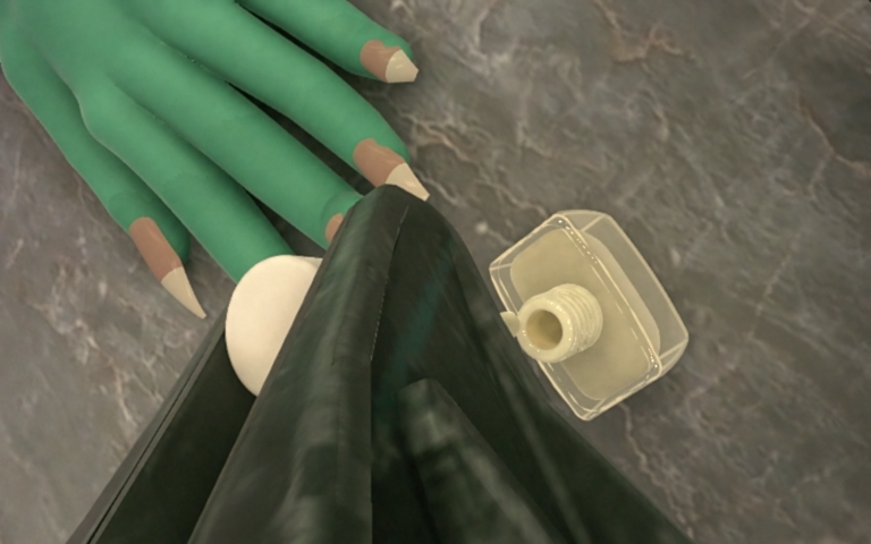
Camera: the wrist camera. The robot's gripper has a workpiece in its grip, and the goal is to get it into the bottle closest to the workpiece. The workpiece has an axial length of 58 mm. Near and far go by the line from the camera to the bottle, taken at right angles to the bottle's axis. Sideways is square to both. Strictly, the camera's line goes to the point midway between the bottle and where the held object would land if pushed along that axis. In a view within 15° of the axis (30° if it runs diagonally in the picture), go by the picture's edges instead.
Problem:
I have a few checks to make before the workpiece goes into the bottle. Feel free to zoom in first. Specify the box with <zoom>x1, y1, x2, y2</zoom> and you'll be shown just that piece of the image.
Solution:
<zoom>480, 230, 600, 350</zoom>
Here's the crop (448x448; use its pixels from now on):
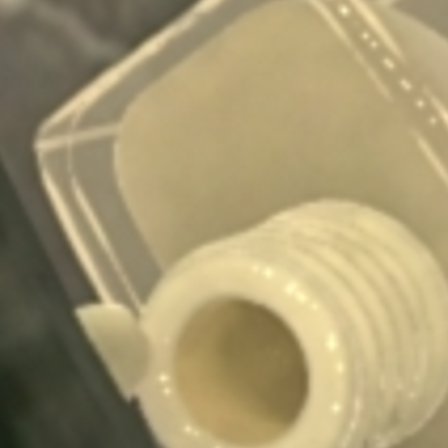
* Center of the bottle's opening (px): (238, 373)
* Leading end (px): (136, 356)
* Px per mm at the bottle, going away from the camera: 20.6
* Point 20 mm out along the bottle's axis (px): (69, 437)
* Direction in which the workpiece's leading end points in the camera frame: [0.51, 0.05, 0.86]
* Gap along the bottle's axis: 8 mm
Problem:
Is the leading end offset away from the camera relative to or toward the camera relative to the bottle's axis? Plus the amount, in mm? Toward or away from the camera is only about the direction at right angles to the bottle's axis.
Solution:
1 mm away
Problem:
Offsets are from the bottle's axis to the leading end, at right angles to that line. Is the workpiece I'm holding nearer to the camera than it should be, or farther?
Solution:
It's farther than it should be.
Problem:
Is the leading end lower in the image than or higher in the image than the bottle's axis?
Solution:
Higher
